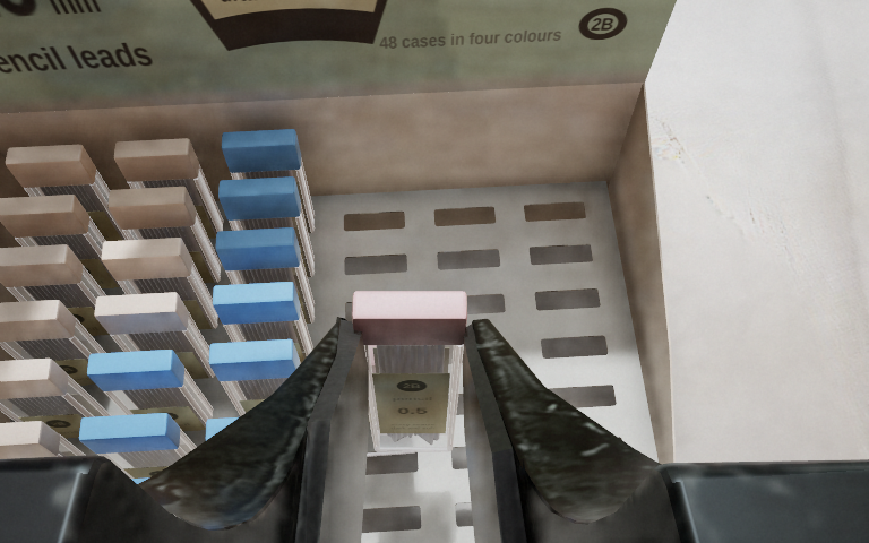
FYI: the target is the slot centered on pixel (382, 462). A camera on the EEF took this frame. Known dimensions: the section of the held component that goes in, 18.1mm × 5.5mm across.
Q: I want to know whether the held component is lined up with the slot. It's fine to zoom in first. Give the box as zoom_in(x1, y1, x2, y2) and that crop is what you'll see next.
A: zoom_in(310, 313, 540, 543)
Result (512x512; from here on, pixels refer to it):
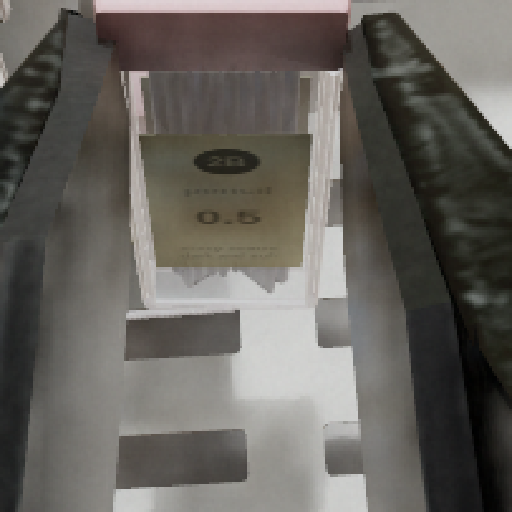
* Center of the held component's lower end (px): (230, 285)
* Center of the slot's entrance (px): (162, 332)
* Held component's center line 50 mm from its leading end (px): (225, 103)
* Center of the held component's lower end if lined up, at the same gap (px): (153, 287)
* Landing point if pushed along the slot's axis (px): (233, 330)

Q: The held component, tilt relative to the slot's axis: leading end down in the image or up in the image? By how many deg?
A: Down, 1°

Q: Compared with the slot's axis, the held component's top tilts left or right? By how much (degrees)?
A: Right, 1°

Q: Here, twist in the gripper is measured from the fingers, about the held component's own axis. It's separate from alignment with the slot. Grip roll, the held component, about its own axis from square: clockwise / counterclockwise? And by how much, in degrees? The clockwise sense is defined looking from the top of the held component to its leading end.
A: Clockwise, 1°

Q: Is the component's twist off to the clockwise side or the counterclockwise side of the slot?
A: clockwise

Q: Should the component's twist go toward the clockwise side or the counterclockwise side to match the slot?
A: counterclockwise
